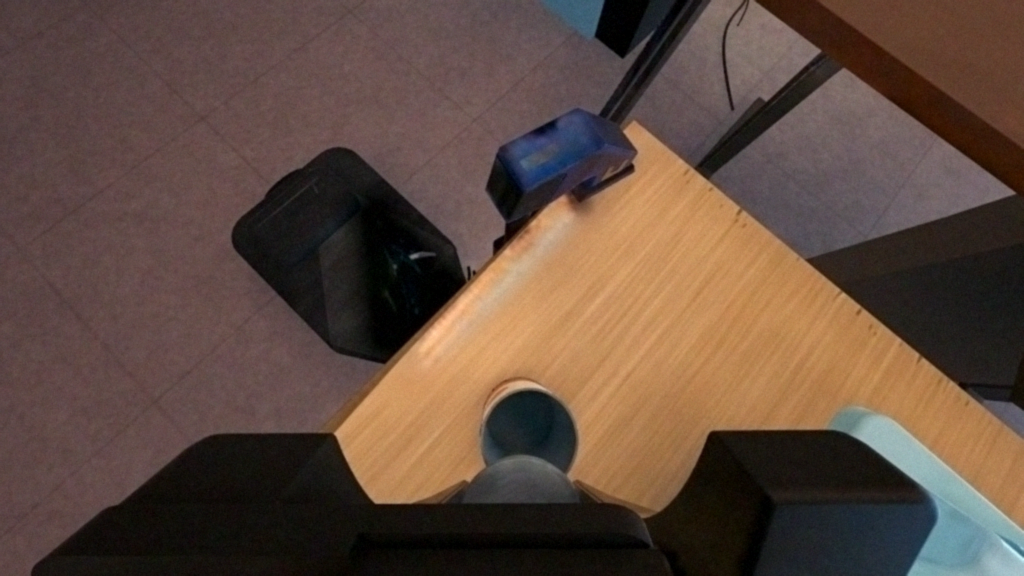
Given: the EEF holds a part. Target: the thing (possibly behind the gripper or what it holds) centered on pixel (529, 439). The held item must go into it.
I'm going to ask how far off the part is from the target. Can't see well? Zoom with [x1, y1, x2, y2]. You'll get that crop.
[420, 306, 690, 576]
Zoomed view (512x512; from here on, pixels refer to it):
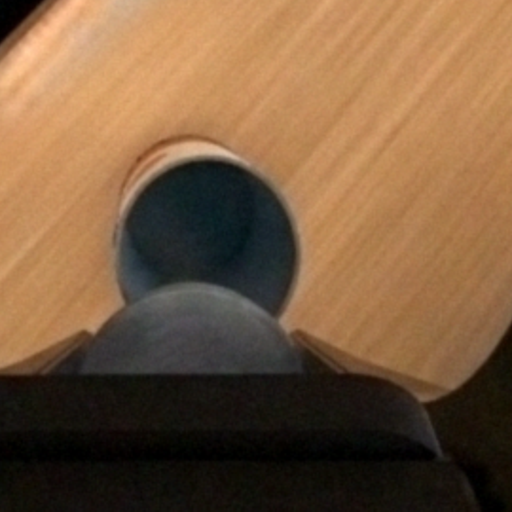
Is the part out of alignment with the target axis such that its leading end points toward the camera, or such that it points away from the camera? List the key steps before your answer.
Leading end at (191, 373)
10 mm back along its center line: (192, 413)
If it were straight, that would be at (195, 397)
The difference has a component of 15.7 px away from the camera
At about 5.73 px/mm, that's 15.7 / 5.73 = 2.7 mm
Its tail end leans asin(2.7 / 10) = 16° that way, so its leading end points toward the camera
So: Toward
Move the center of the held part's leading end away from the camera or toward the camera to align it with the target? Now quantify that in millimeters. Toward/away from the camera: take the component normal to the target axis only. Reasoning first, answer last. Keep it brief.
Leading end at (191, 373), target at (207, 252)
Gap along the axis ≈ 12.7 mm
Pushed straight in, it lands at (186, 349)
Its miss has a component of 84.8 px away from the camera
Scale that way ≈ 4.63 px/mm
Offset = 84.8 / 4.63 = 18.3 mm
So: 18.3 mm toward
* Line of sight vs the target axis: 15°
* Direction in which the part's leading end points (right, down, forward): [0.01, -0.11, 0.99]
